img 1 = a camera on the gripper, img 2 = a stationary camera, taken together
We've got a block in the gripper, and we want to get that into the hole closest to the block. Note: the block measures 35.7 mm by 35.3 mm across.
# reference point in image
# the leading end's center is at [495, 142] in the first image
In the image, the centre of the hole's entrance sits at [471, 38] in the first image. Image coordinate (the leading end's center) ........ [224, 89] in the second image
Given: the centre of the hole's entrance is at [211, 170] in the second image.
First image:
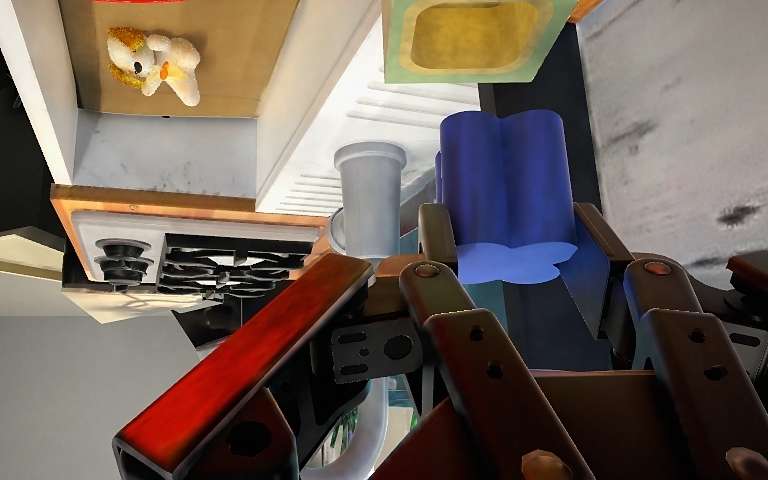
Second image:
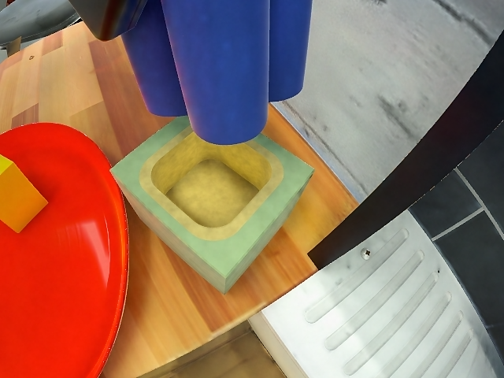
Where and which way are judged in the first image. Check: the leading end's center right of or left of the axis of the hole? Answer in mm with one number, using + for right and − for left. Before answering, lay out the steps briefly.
Leading end at [495, 142], hole at [471, 38]
Gap along the axis ≈ 35.0 mm
Pushed straight in, it lands at [486, 39]
Its miss has a component of 14.9 px right
Scale that way ≈ 3.22 px/mm
Offset = 14.9 / 3.22 = 4.6 mm
Final answer: 4.6
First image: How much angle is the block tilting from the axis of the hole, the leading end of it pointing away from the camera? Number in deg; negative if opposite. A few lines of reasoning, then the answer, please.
If it were straight, the block would be seen about 68° from end-on
It's seen about 60° from end-on
Its tail end leans 68 - 60 = 8° closer to the camera, so its leading end points farther from the camera
Final answer: 8
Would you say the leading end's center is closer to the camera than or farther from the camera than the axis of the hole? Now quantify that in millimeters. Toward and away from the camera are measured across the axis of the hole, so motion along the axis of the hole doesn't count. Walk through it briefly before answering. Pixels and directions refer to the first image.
The first image: leading end at [495, 142], hole at [471, 38]
The second image: leading end at [224, 89], hole at [211, 170]
Let g be the gap along the axis, d the offset away from the first image's camera, and s the offset to the right in the first image
s ≈ 4.6 mm
In the first image it looks 30.8 mm out along the axis: 0.85 g + 0.52 d - 0.01 s = 30.8
In the second image it looks 4.0 mm across the axis (right is positive): 0.86 d + 0.51 s = 4.0
Solving: g = 35.1 mm, d = 1.9 mm
Final answer: 1.9 mm farther
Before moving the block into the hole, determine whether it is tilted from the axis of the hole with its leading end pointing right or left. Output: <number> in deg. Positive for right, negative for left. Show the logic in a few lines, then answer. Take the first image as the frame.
Leading end at [495, 142]
30 mm back along its center line: [502, 234]
If it were straight, that would be at [503, 238]
The difference has a component of 0.8 px left
At about 3.53 px/mm, that's 0.8 / 3.53 = 0.2 mm
Its tail end leans asin(0.2 / 30) = 0° that way
Final answer: 0
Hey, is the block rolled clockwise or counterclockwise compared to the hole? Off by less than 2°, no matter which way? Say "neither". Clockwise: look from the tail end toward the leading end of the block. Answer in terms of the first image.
counterclockwise
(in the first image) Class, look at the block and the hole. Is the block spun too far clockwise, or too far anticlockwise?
anticlockwise
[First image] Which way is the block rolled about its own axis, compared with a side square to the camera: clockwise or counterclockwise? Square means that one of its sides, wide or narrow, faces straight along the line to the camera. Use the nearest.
clockwise
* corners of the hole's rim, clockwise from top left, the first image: [419, 2], [547, 1], [514, 68], [408, 69]
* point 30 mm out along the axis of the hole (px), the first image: [478, 126]
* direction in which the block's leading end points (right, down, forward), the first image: [0.00, -0.93, 0.37]
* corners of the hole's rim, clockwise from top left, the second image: [141, 174], [209, 119], [280, 167], [215, 239]
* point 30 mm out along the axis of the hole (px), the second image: [209, 110]
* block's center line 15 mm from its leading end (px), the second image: [218, 39]
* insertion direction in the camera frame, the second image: [-0.11, 0.50, 0.86]
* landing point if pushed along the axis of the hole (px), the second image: [221, 163]
